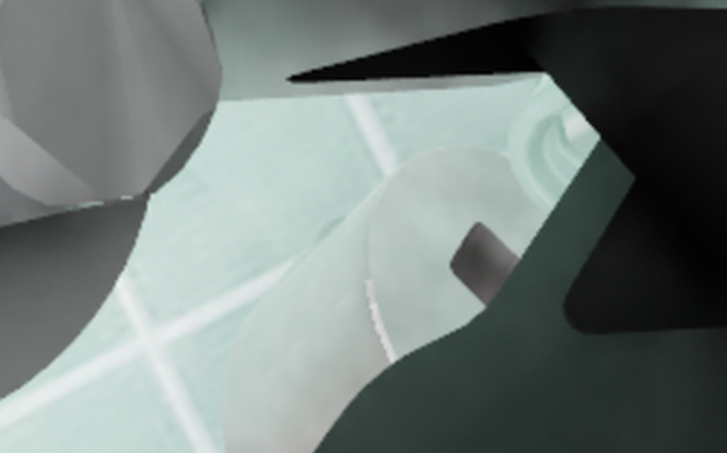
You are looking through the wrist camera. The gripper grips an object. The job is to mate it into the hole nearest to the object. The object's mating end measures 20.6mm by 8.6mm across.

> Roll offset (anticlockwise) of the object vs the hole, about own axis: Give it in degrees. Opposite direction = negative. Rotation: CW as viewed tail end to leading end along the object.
0
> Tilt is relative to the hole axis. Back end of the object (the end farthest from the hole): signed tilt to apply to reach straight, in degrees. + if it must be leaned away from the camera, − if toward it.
8°
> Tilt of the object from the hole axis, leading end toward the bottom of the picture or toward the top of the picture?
Up
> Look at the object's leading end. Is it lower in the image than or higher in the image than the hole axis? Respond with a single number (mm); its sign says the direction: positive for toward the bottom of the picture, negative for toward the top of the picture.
-12.6
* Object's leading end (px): (528, 159)
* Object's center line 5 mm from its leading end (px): (563, 153)
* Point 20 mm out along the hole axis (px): (644, 214)
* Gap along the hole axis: 12.1 mm
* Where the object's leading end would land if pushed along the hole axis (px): (465, 217)
